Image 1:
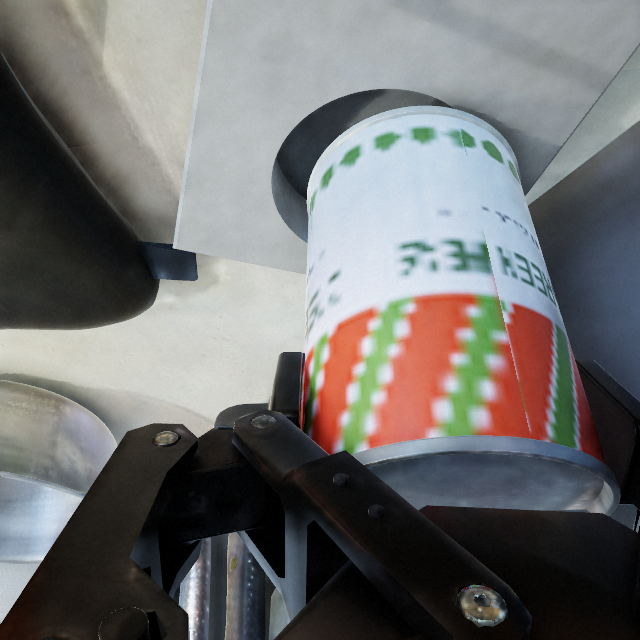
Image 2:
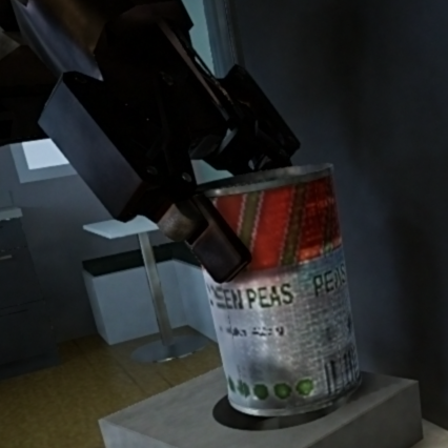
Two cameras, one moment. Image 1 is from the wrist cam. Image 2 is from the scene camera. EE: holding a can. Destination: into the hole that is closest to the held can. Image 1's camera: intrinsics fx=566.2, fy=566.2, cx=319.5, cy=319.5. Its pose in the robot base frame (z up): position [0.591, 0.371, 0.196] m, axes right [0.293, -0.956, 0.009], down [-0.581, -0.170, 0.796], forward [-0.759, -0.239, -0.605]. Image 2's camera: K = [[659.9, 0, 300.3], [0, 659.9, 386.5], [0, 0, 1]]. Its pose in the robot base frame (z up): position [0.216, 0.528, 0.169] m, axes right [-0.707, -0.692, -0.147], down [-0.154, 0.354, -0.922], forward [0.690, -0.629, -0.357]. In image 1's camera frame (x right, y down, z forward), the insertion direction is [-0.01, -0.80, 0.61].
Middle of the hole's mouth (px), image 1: (377, 187)
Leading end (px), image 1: (410, 199)
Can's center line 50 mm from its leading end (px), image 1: (424, 308)
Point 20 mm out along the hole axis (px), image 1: (381, 226)
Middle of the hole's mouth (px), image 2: (280, 400)
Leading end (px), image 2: (295, 386)
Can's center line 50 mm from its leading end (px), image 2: (280, 300)
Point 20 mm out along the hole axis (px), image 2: (275, 365)
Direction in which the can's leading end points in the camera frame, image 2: [0.16, 0.91, 0.38]
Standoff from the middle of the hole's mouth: 3 mm
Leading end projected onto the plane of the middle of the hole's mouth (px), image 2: (295, 391)
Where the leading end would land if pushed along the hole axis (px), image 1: (409, 193)
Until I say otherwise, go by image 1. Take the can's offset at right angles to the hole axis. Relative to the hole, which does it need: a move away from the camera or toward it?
toward
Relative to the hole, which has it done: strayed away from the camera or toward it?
away
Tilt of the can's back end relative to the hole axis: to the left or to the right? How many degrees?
Left, 1 degree
